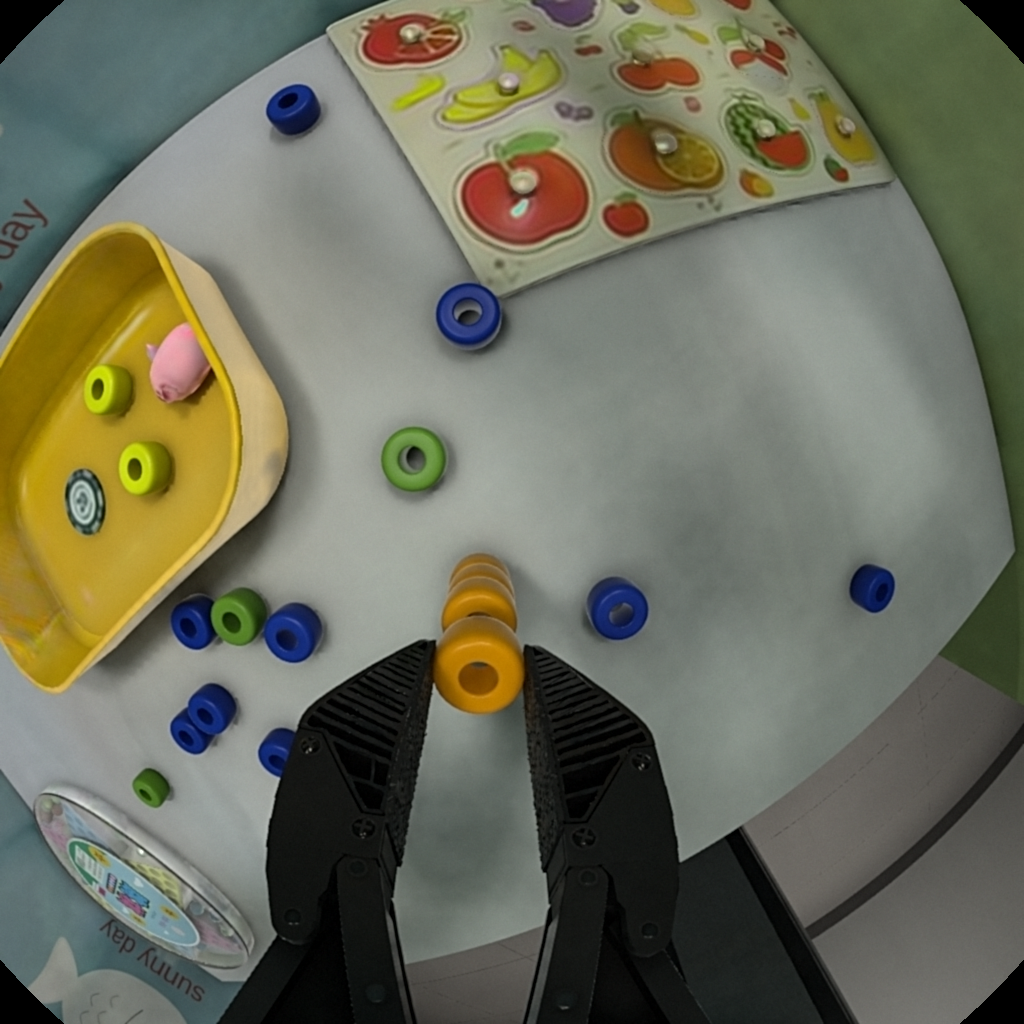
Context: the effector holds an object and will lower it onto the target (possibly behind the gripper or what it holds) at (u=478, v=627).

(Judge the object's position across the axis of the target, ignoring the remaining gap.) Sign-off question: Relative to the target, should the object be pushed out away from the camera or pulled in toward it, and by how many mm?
In toward the camera, 2.5 mm
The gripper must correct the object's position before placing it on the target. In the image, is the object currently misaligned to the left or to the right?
To the right
